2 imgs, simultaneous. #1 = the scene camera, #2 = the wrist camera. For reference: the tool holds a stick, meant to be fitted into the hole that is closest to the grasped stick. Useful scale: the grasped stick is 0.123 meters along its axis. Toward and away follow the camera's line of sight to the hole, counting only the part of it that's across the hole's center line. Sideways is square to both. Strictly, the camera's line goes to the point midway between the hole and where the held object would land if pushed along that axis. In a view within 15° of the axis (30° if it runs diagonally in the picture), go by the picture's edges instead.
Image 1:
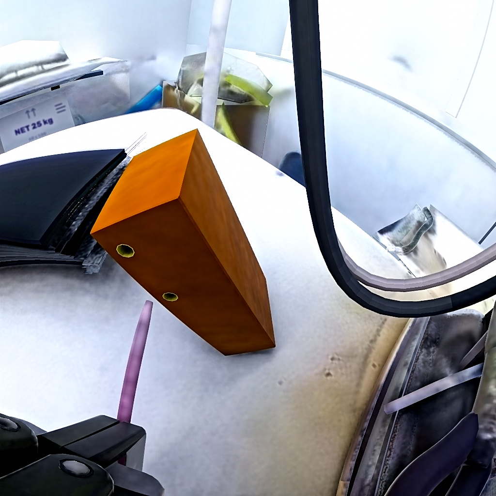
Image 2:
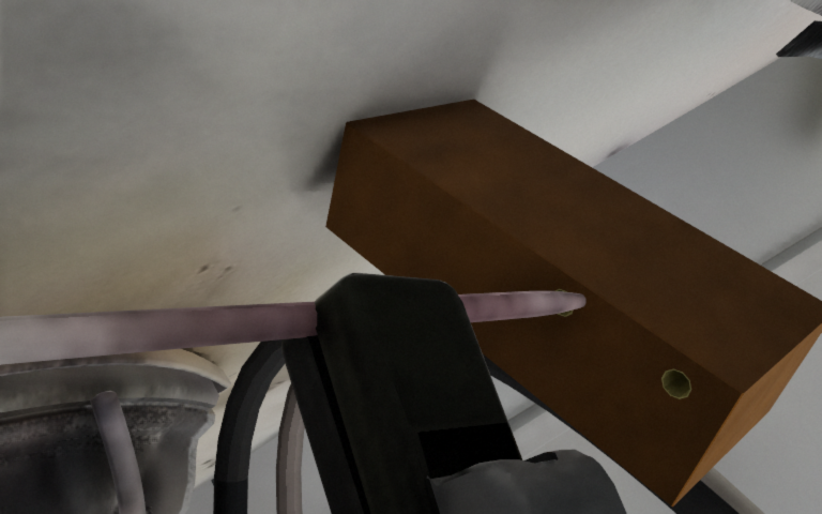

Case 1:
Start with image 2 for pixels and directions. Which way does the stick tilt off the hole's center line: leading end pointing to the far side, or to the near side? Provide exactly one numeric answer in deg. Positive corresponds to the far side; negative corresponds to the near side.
+7.8
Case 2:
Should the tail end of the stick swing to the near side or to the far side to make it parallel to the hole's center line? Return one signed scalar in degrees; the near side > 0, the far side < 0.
-7.8
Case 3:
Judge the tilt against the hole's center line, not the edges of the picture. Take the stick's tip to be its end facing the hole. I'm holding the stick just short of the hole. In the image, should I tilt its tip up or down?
Up
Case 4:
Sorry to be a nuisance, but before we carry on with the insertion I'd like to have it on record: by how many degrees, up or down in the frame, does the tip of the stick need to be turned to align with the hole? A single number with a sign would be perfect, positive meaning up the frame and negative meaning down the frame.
+12.6°
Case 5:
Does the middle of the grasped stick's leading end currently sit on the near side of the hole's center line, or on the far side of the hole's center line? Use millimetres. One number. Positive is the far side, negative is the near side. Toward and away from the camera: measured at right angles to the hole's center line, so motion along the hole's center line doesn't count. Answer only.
-7
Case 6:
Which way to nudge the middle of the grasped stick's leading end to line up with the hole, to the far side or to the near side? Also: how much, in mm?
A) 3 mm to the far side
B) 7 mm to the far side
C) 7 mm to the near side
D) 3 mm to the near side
B
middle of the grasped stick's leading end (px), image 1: (149, 301)
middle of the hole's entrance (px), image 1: (170, 296)
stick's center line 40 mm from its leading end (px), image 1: (123, 418)
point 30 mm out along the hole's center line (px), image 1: (162, 381)
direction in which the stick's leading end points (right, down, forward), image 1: [0.11, -0.83, 0.54]
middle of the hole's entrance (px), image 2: (562, 302)
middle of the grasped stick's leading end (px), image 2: (580, 300)
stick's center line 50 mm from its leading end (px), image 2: (378, 314)
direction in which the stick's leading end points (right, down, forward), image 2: [0.70, 0.00, 0.71]
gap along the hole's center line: 4 mm
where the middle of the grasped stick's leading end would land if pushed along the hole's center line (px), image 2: (590, 295)
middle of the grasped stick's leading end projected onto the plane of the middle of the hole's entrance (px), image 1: (151, 292)
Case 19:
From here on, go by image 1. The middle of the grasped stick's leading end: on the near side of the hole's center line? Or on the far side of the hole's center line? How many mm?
0 mm
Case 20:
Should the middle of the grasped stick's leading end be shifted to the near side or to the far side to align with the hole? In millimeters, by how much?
0 mm
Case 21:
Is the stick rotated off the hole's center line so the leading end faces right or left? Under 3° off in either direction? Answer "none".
right
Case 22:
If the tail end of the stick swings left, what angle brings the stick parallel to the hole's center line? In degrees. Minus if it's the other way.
-6.4
